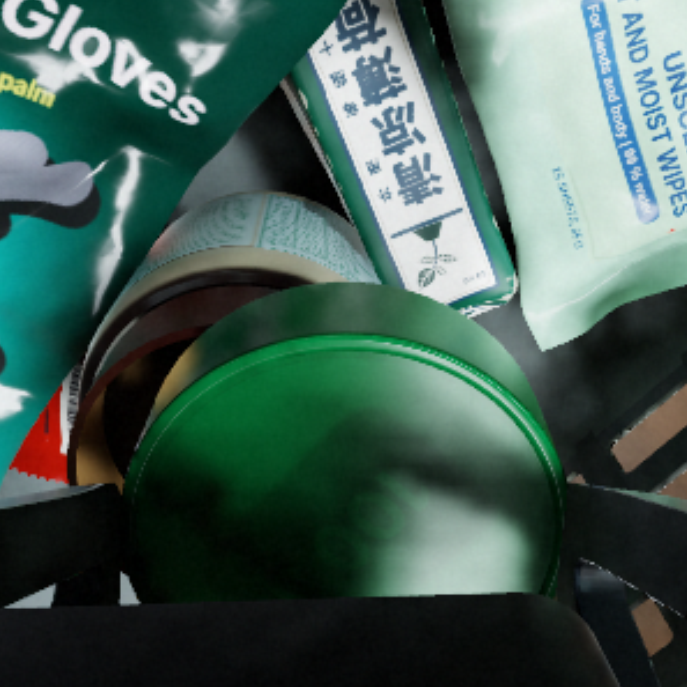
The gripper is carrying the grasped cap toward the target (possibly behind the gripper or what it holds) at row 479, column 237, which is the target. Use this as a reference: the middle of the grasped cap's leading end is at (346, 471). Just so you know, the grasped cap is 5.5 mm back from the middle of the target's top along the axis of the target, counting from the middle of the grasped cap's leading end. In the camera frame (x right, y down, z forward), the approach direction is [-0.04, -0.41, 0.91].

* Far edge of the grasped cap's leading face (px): (332, 629)
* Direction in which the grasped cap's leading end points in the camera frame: [-0.01, -0.40, 0.92]
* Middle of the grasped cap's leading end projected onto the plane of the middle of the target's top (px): (345, 454)
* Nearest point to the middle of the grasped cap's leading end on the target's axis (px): (235, 497)
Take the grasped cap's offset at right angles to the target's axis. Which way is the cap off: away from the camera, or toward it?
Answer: toward
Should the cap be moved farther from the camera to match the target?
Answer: Yes
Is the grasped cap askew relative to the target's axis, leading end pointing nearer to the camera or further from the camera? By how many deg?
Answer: 1 degree further
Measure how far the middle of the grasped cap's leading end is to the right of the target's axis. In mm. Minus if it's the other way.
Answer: 18.5
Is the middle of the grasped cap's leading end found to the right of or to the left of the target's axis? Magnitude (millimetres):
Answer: 18.5 mm right
